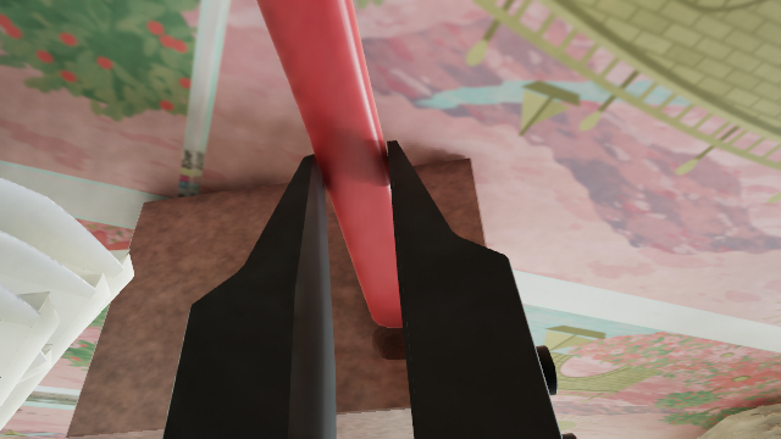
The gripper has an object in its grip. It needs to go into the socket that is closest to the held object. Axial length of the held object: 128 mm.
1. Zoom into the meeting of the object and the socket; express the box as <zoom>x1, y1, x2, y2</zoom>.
<zoom>270, 229, 480, 439</zoom>
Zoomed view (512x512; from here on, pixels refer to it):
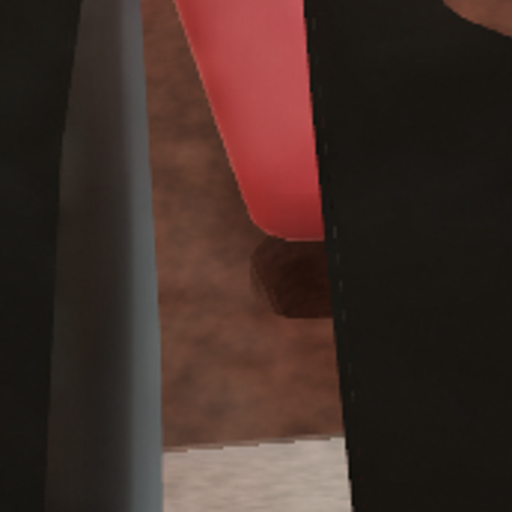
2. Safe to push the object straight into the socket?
Not yet. Move the object 4 mm closer to the camera. Then guide it straight in.
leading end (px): [324, 230]
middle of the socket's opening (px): [339, 266]
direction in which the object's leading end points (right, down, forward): [0.15, 0.60, 0.79]
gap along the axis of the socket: 2 mm
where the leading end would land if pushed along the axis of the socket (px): [326, 236]
